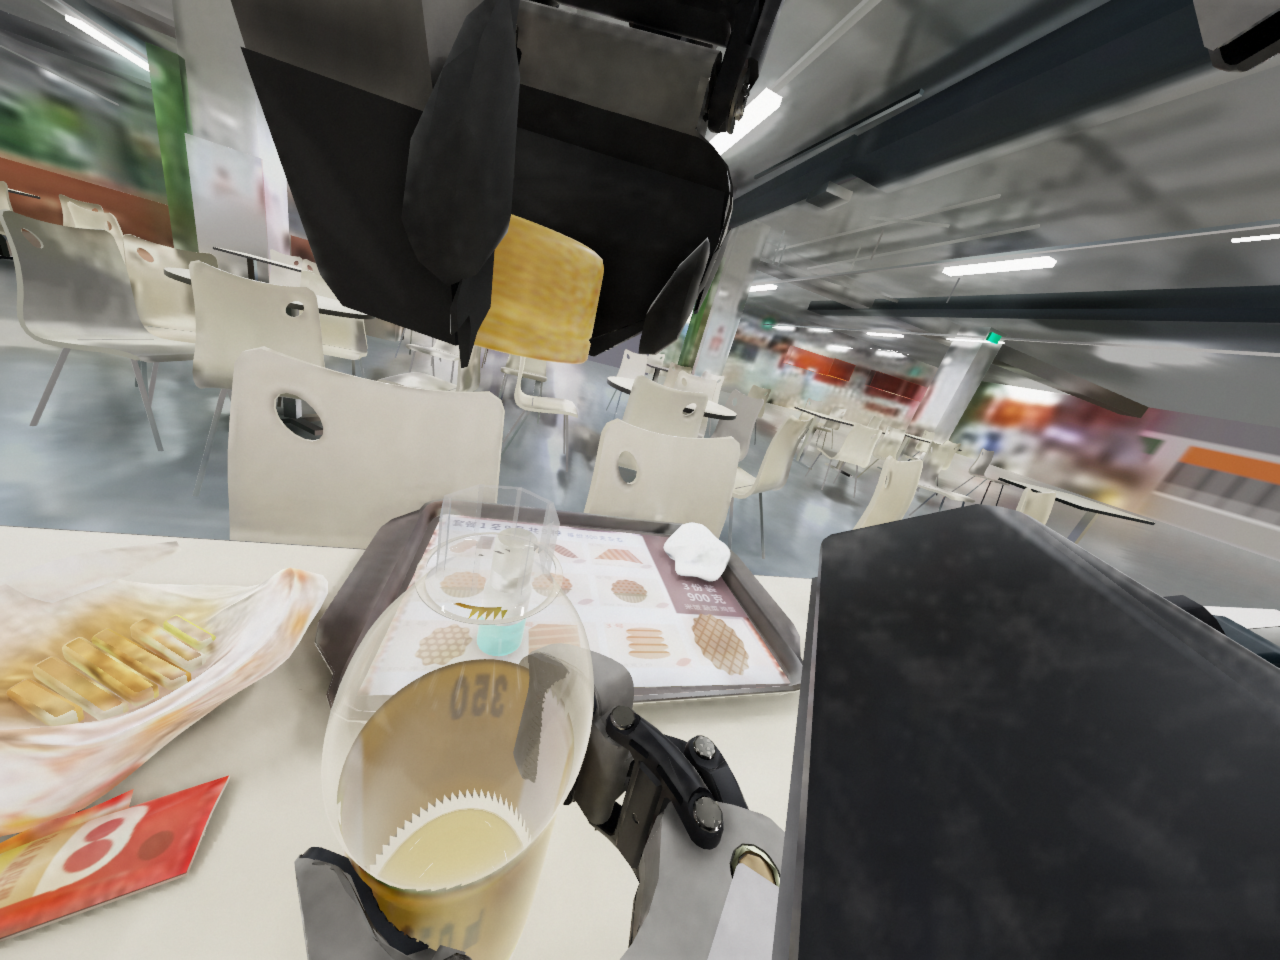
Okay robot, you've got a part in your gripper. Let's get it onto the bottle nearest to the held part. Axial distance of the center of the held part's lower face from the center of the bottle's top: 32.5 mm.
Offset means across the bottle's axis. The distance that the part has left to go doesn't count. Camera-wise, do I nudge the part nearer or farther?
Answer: nearer
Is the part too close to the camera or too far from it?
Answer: Too far
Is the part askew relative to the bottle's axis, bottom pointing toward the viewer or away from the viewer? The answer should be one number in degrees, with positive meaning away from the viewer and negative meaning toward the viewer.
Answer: +1
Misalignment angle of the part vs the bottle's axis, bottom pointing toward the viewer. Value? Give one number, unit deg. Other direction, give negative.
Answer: -1
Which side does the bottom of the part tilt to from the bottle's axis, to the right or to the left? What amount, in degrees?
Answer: 0°
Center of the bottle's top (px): (503, 509)
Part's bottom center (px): (505, 340)
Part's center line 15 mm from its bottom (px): (517, 245)
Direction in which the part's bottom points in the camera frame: [-0.26, 0.89, 0.37]
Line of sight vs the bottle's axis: 61°
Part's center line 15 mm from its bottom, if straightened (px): (517, 245)
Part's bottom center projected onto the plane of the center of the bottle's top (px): (484, 502)
